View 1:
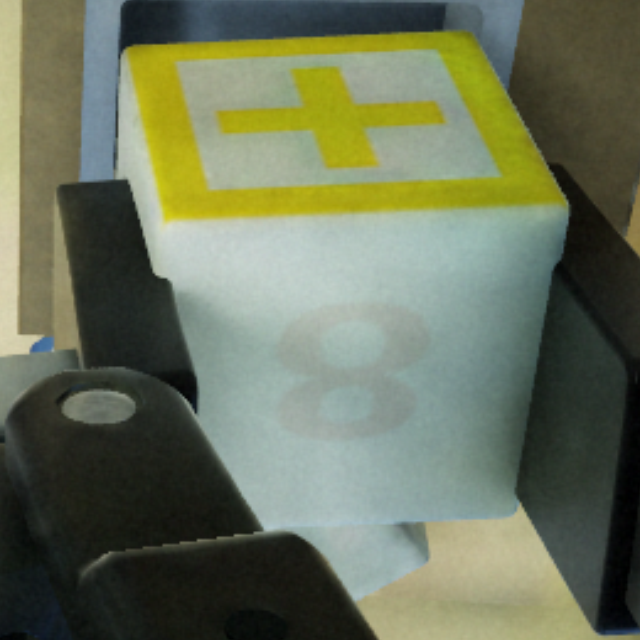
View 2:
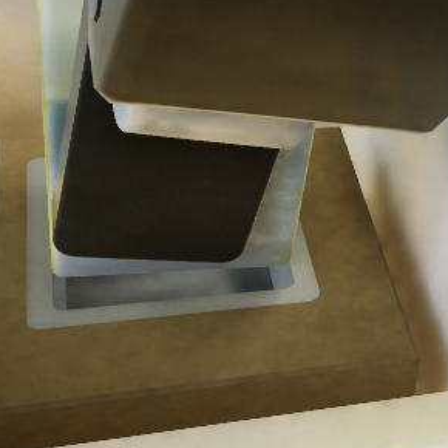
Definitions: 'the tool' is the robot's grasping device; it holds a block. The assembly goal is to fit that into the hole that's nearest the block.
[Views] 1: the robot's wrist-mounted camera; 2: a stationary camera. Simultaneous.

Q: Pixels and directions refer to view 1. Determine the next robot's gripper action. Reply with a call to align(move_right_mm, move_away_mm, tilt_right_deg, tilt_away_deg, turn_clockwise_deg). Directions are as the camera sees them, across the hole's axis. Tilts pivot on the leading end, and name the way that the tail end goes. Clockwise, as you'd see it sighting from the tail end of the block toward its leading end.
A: align(0.4, 0.0, -7, 3, 1)
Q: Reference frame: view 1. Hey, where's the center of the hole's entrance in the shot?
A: (286, 150)
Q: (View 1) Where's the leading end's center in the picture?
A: (284, 185)
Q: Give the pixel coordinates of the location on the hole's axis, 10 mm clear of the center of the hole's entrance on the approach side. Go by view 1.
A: (292, 216)
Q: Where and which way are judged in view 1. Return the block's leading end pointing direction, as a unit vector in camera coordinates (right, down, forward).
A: [-0.01, -0.54, 0.84]
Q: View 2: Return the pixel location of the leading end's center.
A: (166, 196)
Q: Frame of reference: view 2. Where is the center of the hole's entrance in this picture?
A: (169, 226)
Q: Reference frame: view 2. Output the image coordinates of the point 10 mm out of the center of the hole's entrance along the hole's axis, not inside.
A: (165, 170)
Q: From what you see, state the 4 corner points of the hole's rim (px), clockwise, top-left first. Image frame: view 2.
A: (50, 169), (264, 158), (295, 287), (50, 311)
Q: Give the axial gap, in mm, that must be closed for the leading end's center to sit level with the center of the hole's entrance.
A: 5.3 mm
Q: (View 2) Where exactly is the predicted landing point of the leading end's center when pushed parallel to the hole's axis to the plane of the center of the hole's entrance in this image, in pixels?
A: (168, 224)
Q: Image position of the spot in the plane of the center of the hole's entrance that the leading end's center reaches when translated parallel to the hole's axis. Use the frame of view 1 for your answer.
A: (281, 151)
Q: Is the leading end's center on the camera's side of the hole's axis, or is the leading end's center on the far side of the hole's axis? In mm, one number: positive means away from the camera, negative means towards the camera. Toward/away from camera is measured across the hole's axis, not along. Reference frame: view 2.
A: +0.4
